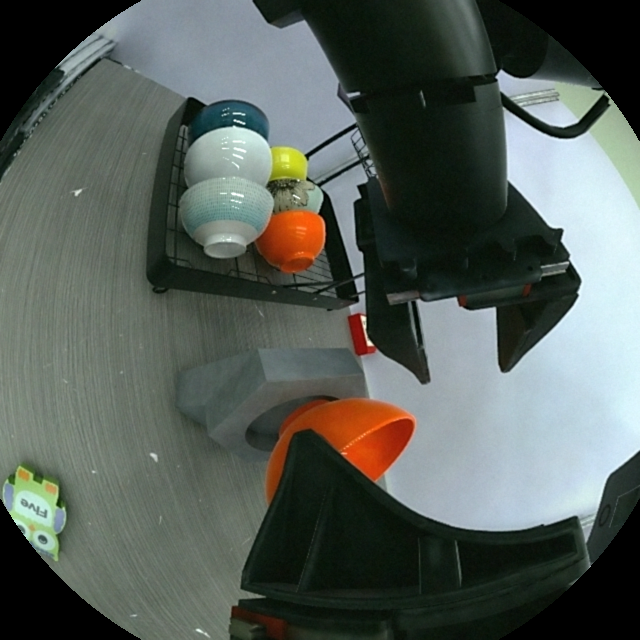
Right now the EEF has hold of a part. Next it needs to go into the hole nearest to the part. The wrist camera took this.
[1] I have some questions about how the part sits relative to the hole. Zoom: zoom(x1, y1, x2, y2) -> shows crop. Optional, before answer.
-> zoom(180, 260, 430, 510)
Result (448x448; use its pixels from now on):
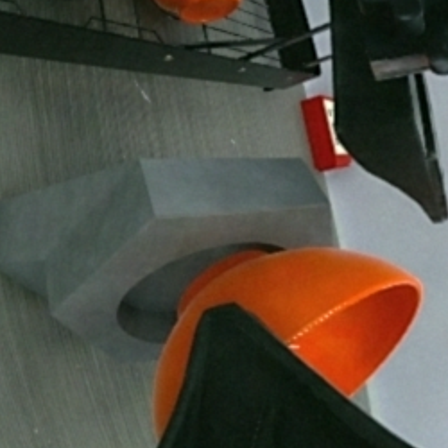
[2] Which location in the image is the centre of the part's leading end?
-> (228, 292)
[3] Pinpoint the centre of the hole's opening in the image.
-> (210, 300)
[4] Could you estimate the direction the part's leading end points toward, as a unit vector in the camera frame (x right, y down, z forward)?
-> [-0.54, -0.44, 0.72]
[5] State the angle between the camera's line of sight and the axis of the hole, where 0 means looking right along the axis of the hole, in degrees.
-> 63
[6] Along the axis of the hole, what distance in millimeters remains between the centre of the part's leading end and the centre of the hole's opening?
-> 6.2 mm
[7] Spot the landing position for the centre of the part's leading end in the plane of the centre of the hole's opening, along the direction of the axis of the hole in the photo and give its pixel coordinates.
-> (223, 280)
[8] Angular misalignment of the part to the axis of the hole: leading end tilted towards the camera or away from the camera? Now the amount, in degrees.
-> 5° away
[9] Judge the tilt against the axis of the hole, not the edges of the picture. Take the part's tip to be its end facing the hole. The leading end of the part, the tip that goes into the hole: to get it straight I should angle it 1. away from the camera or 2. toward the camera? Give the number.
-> 2
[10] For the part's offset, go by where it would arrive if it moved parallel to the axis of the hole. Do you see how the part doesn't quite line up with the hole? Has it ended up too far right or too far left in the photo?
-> It's ended up too far right.
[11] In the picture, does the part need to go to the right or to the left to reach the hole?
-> It needs to go to the left.
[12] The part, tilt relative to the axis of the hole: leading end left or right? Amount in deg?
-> 13° left
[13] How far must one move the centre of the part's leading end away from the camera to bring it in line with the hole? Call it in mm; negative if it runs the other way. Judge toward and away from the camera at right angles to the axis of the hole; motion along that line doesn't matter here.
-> 14.4
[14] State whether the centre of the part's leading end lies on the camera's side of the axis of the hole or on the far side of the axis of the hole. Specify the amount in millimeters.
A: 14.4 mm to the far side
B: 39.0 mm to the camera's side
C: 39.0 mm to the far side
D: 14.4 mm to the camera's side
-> D
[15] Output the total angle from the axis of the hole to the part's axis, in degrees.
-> 14
